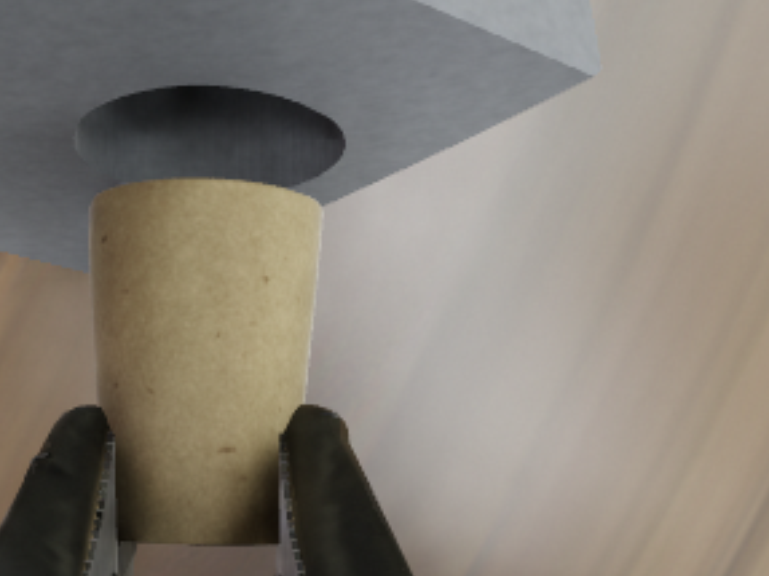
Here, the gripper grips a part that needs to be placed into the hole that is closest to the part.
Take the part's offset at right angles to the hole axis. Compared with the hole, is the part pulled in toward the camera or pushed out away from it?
Pulled in
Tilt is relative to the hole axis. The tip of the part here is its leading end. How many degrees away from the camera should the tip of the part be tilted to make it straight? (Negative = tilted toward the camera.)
6.1°
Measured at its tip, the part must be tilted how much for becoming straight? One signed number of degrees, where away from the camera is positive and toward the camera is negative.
+6.1°
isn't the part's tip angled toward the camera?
yes
